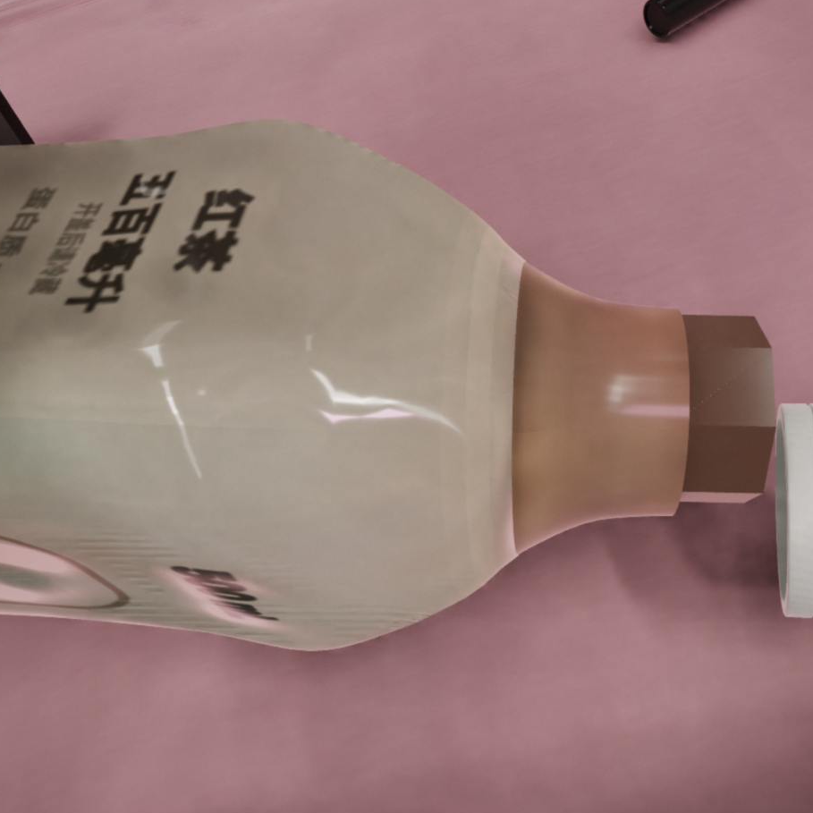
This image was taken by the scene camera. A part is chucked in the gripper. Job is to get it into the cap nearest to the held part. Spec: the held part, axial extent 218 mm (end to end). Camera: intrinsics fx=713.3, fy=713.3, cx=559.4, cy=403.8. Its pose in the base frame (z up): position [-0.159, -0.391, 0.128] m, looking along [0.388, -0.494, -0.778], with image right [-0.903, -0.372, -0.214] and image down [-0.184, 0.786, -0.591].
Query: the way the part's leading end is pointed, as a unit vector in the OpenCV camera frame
[1.00, 0.03, -0.01]

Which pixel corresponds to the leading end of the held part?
(749, 411)

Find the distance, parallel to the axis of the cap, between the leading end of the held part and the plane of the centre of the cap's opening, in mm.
4.5 mm

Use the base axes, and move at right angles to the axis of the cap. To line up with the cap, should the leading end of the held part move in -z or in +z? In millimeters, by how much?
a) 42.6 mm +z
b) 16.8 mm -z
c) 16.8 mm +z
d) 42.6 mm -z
b

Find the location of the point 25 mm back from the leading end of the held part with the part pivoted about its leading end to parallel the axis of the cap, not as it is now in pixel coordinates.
(571, 413)

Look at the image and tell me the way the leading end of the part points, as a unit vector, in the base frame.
[-0.91, -0.35, -0.22]

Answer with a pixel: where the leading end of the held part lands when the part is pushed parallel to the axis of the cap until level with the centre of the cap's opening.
(784, 410)

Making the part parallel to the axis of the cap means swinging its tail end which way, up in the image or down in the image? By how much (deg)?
down, 1.2 degrees

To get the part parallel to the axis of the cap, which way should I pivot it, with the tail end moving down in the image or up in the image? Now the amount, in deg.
down, 1.2 degrees

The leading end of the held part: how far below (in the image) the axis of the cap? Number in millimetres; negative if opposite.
-13.7

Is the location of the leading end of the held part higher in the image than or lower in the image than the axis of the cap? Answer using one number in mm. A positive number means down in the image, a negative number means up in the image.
-13.7

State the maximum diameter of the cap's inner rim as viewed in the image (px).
184 px

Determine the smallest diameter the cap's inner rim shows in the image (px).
11 px

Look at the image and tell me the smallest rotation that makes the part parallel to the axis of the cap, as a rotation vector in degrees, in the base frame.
[-3, 12, -6]

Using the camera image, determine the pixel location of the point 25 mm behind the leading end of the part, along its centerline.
(566, 406)

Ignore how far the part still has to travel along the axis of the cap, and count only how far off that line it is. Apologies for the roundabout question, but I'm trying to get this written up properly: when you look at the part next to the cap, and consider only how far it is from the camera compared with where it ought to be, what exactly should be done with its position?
Move it farther from the camera

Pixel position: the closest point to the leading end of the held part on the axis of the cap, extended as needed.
(749, 507)

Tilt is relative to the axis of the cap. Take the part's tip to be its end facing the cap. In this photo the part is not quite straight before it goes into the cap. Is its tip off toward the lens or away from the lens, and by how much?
Away from the lens, 13.6°

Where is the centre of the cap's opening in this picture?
(781, 507)

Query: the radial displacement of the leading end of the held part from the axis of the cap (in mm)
17.8 mm
